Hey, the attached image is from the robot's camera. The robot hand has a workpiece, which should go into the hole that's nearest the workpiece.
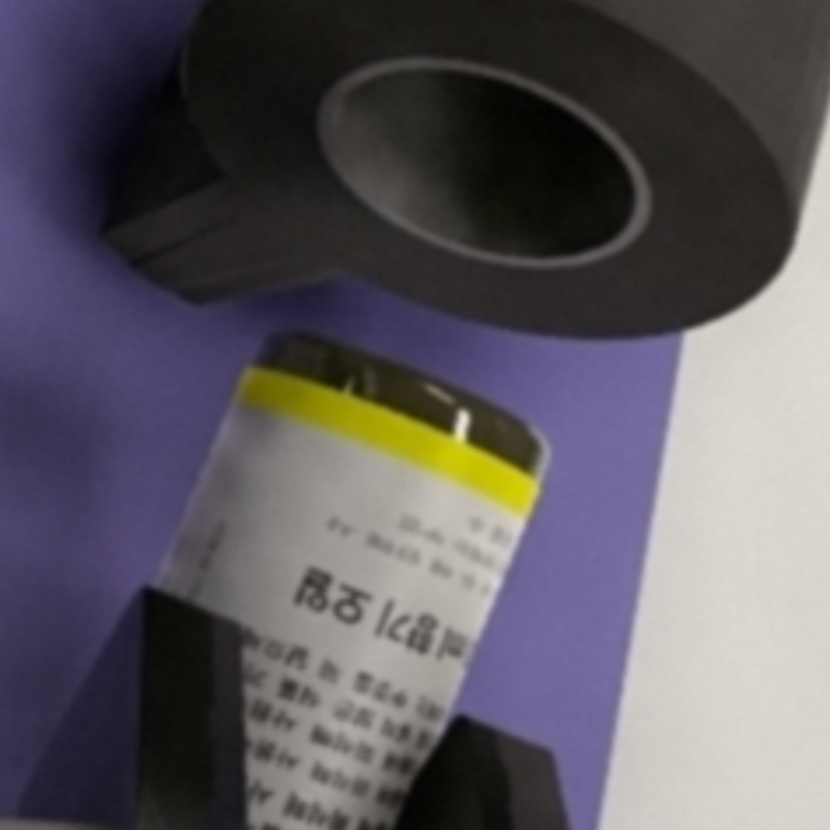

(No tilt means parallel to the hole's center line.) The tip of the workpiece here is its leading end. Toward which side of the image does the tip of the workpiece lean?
Right
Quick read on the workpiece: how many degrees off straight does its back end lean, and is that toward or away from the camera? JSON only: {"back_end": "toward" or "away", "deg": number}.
{"back_end": "away", "deg": 20}
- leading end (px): (410, 385)
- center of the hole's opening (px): (482, 168)
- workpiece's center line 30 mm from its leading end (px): (260, 757)
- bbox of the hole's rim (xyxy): [331, 68, 634, 258]
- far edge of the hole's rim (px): (456, 244)
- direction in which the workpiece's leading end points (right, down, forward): [0.37, -0.92, 0.14]
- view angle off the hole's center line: 58°
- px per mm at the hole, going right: 12.5
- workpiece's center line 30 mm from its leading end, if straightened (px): (286, 747)
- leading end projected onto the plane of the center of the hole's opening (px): (485, 168)
